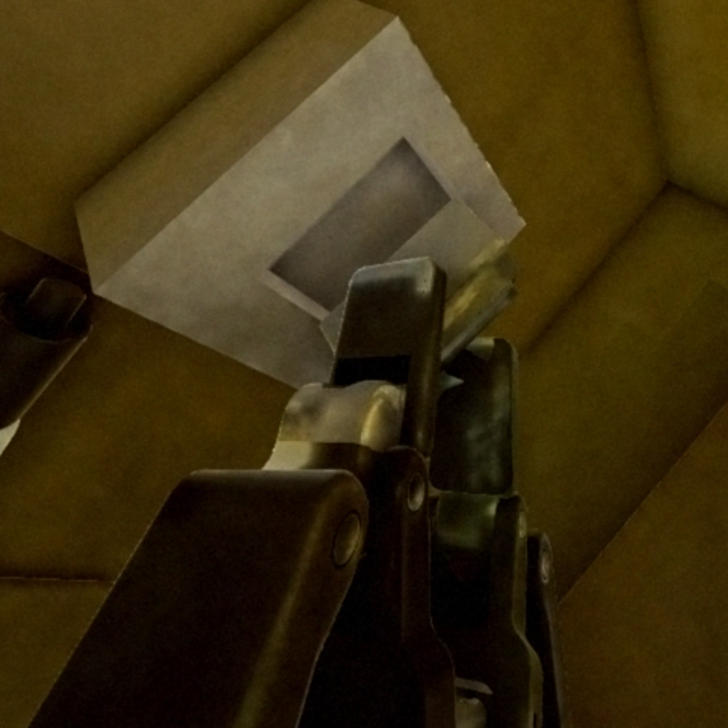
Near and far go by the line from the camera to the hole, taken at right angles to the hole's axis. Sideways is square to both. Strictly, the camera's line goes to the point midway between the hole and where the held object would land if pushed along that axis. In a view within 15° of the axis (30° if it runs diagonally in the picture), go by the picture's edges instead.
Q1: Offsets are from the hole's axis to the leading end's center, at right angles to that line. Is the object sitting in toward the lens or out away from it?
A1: out
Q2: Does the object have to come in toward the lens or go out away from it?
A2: in
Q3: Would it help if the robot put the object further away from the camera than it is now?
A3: No
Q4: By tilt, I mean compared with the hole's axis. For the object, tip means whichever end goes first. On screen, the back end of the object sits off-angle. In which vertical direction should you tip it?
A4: Up
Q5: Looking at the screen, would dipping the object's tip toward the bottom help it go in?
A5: Yes
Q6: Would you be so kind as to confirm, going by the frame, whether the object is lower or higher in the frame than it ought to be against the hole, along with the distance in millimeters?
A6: Lower, 1.3 mm
